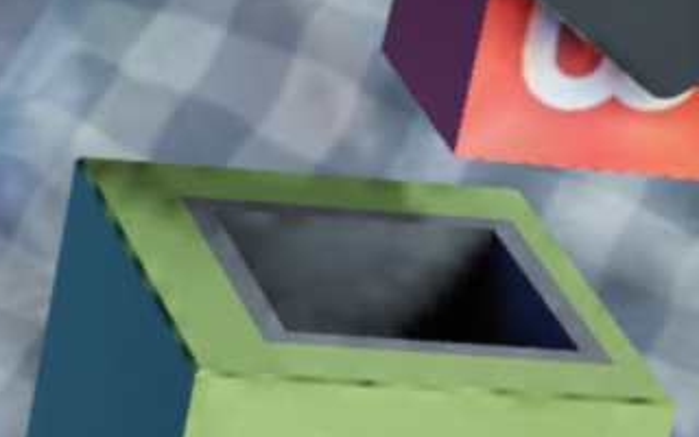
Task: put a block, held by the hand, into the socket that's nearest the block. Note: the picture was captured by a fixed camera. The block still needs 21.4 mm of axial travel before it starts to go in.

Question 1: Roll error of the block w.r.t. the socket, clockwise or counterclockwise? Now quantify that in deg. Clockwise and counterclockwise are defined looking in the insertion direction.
1° clockwise
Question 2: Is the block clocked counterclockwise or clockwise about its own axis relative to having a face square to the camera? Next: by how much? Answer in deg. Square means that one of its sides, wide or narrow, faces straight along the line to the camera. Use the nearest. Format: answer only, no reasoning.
21° counterclockwise
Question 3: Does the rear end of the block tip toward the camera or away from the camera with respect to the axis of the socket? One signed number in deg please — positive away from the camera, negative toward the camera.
0
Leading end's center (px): (550, 116)
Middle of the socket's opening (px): (392, 278)
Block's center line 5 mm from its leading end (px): (560, 72)
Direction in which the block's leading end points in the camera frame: [-0.17, 0.91, 0.38]
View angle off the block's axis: 71°
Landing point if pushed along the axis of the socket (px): (510, 300)
